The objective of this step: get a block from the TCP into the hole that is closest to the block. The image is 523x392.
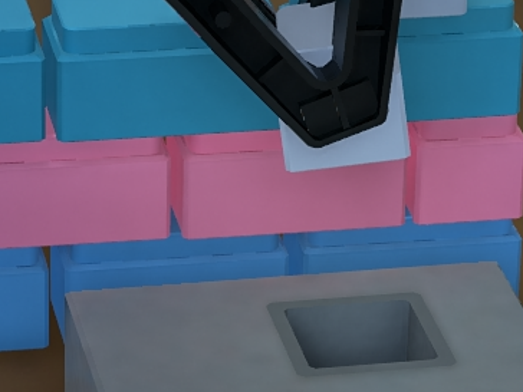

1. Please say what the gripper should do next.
Tilt the block's rear end 8 deg right and 3 deg away from the camera, pivoting on its leading end. Turn it 10 deg counterclockwise, as seen from its rear end. Shift the block 3.5 mm right and 6.3 mm toward the camera. Then guide it straight in.
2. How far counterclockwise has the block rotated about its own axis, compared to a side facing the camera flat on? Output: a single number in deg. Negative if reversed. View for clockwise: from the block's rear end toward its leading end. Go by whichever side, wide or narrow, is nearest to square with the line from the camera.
-1
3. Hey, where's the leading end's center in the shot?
[345, 137]
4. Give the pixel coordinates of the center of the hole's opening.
[360, 333]
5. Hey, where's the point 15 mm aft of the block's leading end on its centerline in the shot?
[335, 55]
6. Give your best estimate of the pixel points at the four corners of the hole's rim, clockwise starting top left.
[282, 308], [408, 299], [439, 358], [310, 369]
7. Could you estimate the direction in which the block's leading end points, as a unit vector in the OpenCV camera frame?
[0.12, 0.88, 0.46]
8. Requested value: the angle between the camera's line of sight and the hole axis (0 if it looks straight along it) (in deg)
63
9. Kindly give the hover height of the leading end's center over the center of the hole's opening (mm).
32.2
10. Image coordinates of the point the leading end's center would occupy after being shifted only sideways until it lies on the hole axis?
[367, 154]
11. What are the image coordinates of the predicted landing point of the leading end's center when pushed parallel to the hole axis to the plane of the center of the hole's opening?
[339, 315]
